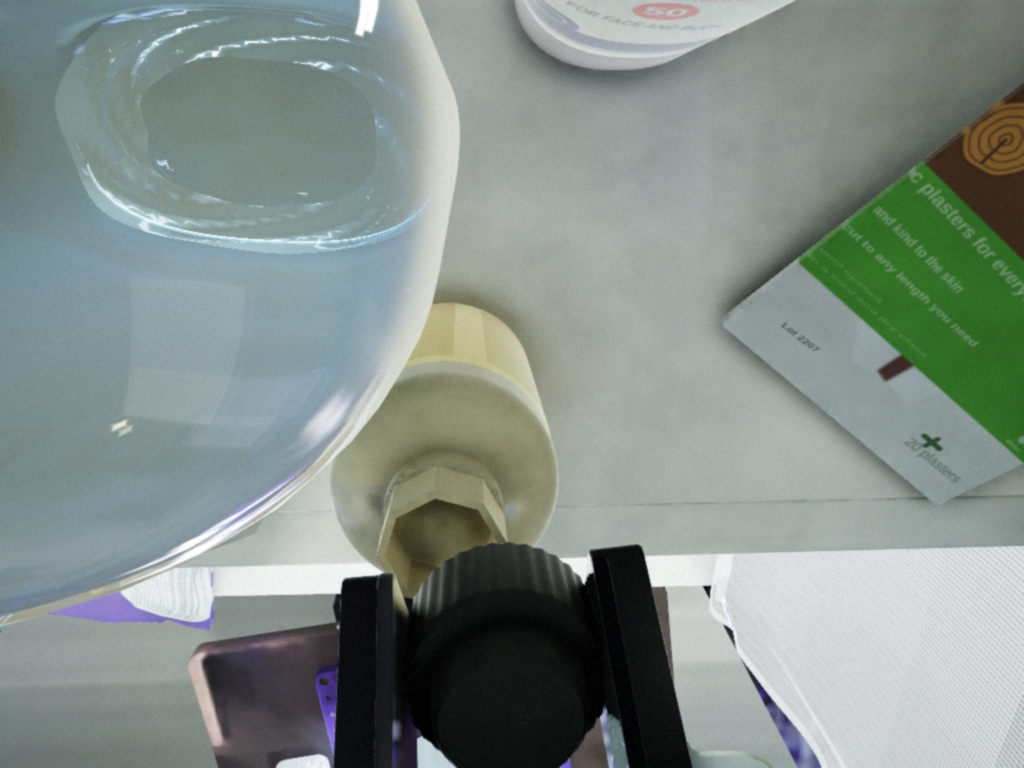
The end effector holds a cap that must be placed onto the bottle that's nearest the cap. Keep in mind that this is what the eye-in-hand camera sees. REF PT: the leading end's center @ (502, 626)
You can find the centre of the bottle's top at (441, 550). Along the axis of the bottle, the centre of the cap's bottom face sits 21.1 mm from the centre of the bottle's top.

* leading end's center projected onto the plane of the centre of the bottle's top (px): (496, 553)
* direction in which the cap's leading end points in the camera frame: [-0.06, -0.26, 0.96]
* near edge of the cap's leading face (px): (502, 540)
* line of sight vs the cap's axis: 33 degrees
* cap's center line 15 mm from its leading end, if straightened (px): (507, 696)
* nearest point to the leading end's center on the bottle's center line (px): (437, 623)
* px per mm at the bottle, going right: 5.9
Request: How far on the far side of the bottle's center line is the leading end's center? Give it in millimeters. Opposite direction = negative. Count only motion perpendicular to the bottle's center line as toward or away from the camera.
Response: +0.8
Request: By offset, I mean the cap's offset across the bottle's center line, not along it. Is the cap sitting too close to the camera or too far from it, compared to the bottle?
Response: Too far
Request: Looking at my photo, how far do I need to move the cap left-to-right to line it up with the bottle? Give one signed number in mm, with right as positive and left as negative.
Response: -9.3 mm
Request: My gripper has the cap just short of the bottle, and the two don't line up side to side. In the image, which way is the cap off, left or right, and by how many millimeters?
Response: Right, 9.3 mm
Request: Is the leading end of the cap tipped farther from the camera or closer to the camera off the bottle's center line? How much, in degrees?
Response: 2 degrees farther
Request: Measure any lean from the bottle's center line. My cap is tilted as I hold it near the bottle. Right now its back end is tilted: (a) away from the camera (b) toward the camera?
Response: b
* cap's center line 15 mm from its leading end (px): (508, 693)
